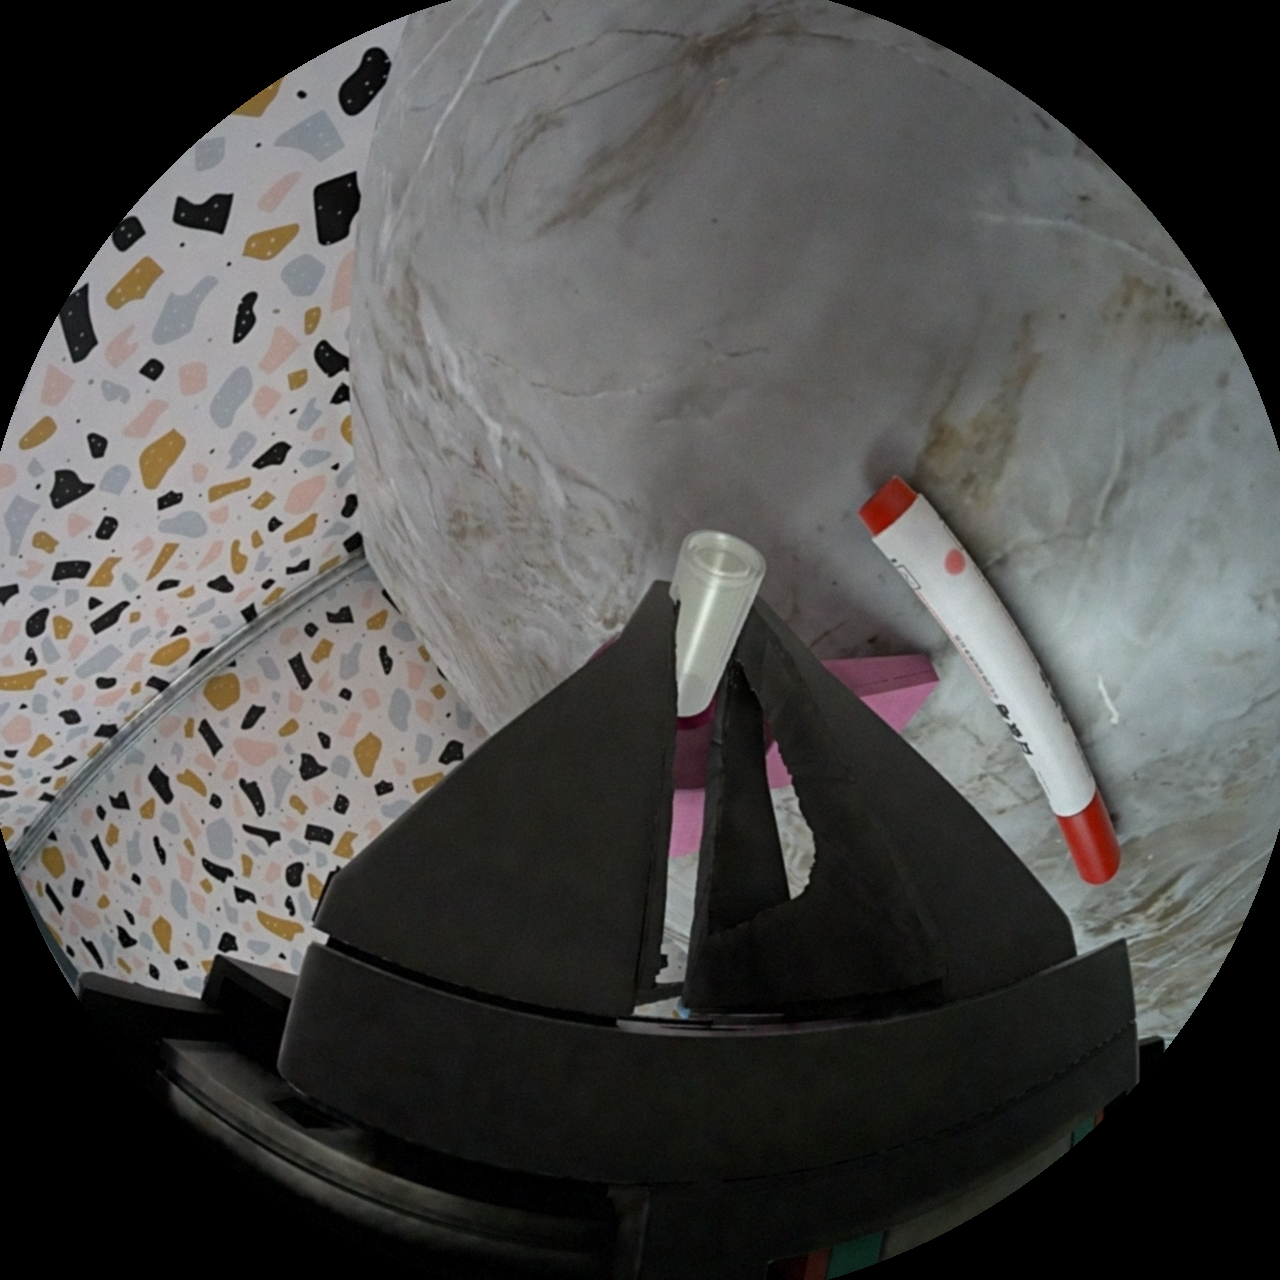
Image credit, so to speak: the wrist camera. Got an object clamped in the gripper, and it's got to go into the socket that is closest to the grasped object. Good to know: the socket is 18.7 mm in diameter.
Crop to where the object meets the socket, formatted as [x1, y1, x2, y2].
[560, 520, 810, 770]
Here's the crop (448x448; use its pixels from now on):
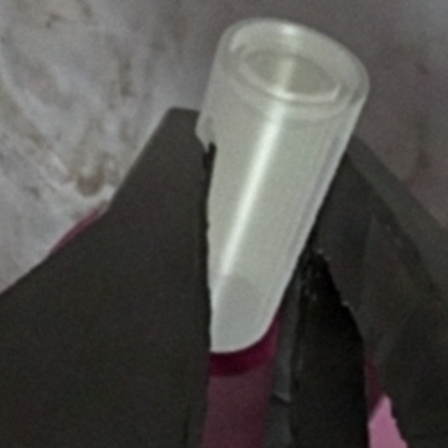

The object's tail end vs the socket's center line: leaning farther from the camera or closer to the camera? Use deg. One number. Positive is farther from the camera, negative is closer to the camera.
2

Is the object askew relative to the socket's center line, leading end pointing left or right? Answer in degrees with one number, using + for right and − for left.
-7

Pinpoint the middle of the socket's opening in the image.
(213, 313)

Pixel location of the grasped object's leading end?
(212, 302)

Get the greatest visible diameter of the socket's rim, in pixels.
149 px

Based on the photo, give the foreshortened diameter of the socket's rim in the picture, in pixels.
119 px

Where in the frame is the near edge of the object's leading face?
(205, 350)

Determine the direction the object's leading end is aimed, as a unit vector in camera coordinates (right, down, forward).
[-0.15, 0.69, 0.71]

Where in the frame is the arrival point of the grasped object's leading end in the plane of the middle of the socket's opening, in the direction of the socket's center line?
(210, 313)
